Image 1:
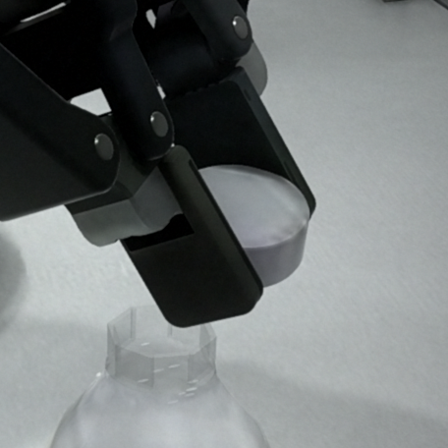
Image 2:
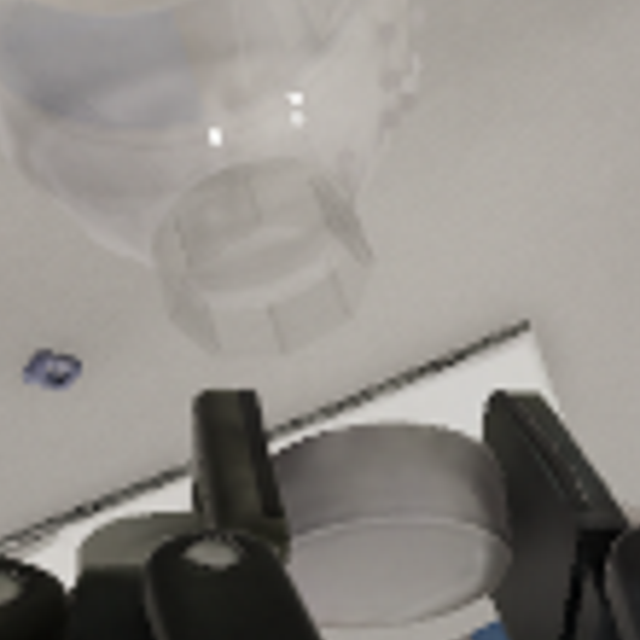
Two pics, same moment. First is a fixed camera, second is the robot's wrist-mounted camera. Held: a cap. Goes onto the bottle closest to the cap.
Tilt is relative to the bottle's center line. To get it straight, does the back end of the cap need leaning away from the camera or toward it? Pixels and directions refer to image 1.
Away from the camera
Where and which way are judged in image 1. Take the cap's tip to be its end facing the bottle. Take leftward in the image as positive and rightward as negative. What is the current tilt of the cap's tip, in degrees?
3°
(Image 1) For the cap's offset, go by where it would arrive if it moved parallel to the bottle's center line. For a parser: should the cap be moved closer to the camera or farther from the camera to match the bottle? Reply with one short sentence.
It should be moved closer to the camera.
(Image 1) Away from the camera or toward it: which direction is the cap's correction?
Toward the camera.
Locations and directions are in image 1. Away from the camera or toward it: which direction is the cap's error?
Away from the camera.
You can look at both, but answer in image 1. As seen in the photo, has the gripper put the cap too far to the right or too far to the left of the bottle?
It has put it too far to the right.
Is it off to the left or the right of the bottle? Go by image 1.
right
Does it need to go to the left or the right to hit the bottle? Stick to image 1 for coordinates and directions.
left
